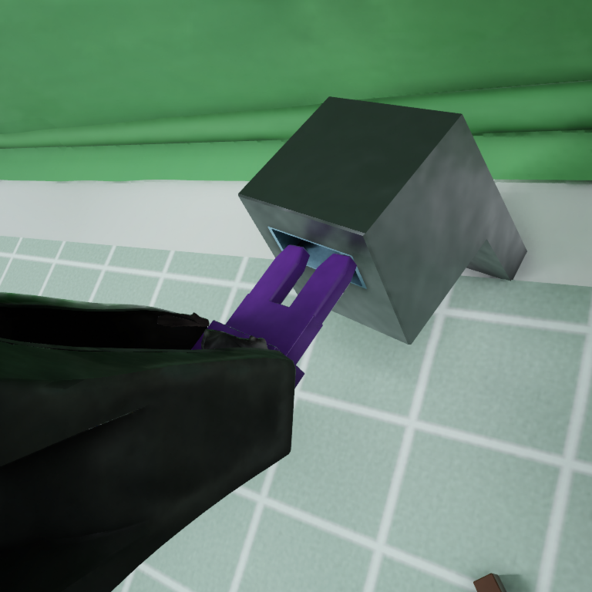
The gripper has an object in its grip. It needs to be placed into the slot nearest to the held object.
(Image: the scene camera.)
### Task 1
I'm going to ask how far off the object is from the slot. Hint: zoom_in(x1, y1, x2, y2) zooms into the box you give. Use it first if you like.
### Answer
zoom_in(250, 180, 470, 400)
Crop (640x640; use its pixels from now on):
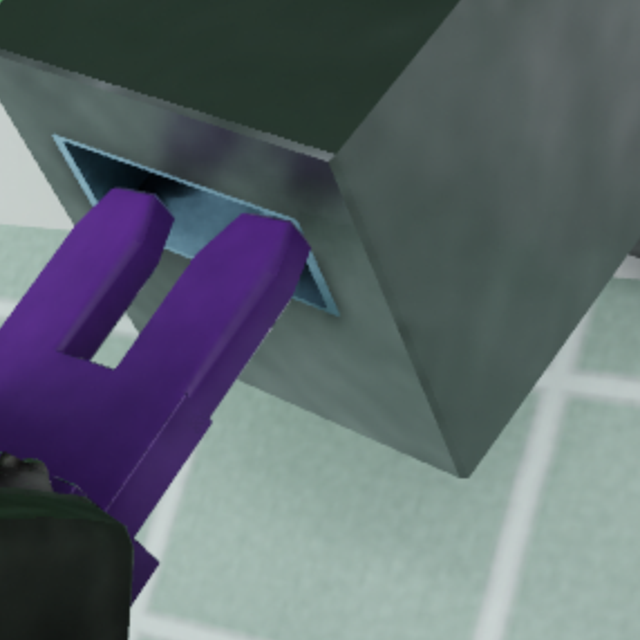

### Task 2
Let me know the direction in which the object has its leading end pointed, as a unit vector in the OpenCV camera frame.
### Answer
[0.56, -0.79, 0.25]

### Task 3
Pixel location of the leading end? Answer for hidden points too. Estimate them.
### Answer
(210, 212)

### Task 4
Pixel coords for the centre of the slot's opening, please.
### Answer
(191, 222)

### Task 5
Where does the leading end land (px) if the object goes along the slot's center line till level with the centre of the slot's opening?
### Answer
(226, 193)

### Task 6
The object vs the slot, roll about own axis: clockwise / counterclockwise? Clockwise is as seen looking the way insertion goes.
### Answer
counterclockwise

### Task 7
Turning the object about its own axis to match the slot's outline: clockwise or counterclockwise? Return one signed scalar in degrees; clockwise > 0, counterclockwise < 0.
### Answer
12

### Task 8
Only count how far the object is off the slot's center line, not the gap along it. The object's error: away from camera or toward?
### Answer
Toward the camera.

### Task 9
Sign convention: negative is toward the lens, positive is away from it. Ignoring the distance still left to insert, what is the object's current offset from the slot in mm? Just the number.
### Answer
-9.7

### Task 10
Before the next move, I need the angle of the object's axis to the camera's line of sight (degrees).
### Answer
71°

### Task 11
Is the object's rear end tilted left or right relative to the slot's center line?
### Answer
right

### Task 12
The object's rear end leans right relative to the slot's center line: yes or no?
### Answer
yes

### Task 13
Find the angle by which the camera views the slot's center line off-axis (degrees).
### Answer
68°

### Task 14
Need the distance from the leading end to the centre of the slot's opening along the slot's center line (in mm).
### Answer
2.2 mm

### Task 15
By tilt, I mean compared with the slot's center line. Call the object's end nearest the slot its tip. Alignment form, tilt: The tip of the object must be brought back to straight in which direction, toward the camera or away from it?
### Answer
The tip must be brought back 4° away from the camera.

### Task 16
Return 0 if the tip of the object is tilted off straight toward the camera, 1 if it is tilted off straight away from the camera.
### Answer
0

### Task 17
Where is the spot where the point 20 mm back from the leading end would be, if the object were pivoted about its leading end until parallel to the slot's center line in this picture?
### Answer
(60, 393)

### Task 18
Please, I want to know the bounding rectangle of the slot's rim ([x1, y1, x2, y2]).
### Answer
[61, 140, 328, 309]

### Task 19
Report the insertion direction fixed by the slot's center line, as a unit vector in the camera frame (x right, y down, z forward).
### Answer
[0.60, -0.73, 0.31]
